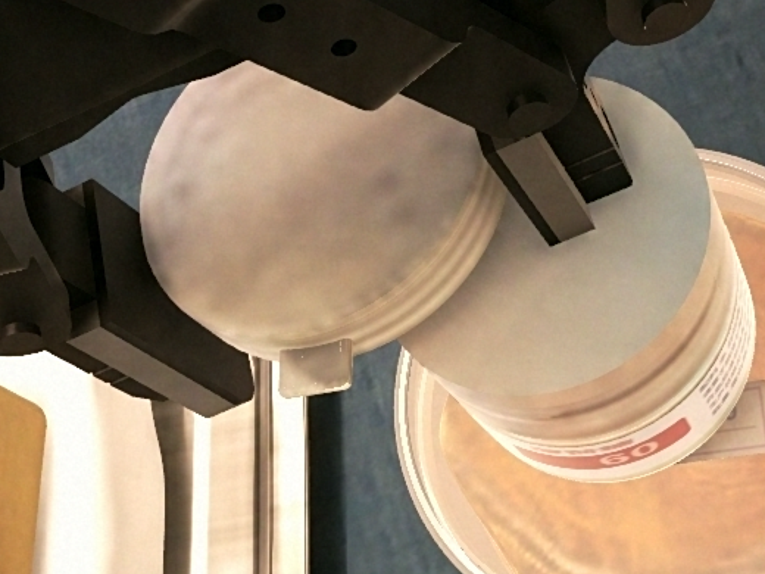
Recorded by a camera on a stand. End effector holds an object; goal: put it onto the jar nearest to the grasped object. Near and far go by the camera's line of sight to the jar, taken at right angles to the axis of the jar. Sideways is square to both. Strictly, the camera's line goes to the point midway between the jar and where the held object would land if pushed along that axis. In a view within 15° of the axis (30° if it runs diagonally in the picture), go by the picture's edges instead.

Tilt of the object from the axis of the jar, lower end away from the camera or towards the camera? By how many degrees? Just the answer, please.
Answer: towards, 1.0°

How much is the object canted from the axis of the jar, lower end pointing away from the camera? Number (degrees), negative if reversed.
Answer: -1.0

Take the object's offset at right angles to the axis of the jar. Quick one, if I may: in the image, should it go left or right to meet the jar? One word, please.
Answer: right

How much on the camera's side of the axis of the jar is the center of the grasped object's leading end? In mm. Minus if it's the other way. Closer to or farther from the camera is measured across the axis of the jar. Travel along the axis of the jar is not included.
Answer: -21.7

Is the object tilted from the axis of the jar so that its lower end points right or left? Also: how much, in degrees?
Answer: right, 1.4°
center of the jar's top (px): [533, 225]
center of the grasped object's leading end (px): [337, 190]
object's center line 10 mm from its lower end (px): [305, 157]
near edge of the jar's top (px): [639, 353]
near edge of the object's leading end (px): [429, 318]
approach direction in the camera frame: [0.31, 0.45, 0.84]
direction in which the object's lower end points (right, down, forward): [0.33, 0.45, 0.83]
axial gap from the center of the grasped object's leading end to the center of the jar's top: 4.4 mm
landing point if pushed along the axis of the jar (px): [349, 204]
